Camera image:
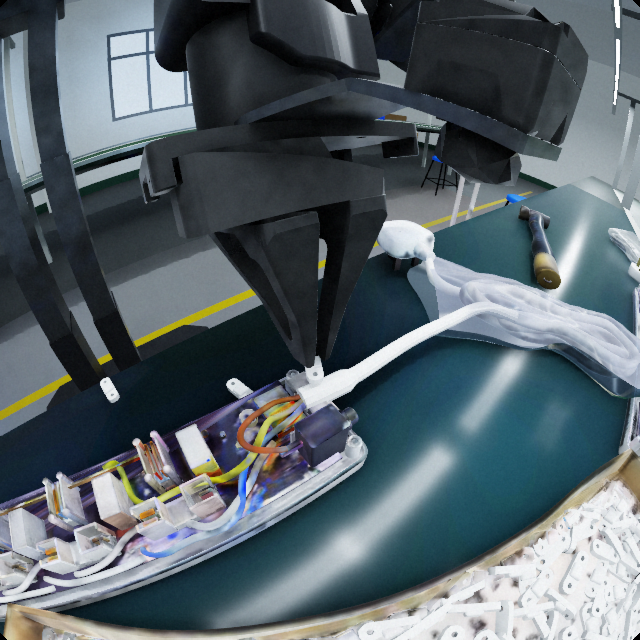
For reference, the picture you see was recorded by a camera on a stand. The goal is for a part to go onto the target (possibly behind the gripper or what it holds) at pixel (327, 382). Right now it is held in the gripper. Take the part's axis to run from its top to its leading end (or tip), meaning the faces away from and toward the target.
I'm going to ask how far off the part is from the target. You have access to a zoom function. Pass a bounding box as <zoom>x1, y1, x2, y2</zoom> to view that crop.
<zoom>260, 300, 390, 430</zoom>
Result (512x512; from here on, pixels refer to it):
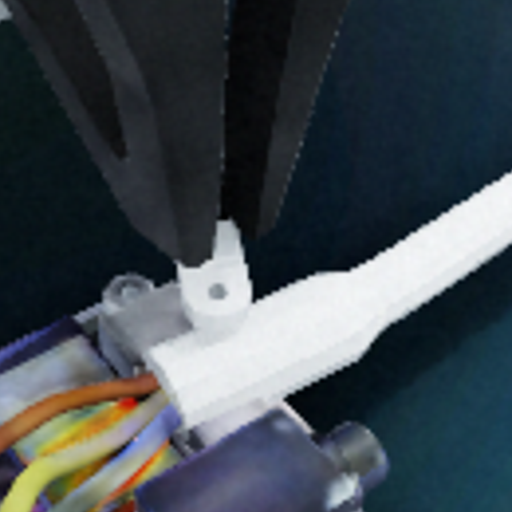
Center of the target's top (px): [263, 323]
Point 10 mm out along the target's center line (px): [267, 268]
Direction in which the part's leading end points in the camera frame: [-0.04, 0.75, 0.66]
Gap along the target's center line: 1.6 mm
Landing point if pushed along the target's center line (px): [208, 271]
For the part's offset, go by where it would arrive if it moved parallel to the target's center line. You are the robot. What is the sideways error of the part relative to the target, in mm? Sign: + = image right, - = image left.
-7.0 mm
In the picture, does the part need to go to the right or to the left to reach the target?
It needs to go to the right.
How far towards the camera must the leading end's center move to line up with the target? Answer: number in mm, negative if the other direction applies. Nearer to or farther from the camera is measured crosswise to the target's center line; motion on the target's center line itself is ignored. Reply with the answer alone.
+7.8
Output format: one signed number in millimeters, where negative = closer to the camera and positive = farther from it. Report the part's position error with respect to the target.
7.8
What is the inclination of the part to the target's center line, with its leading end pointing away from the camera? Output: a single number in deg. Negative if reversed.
+2
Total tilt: 2°
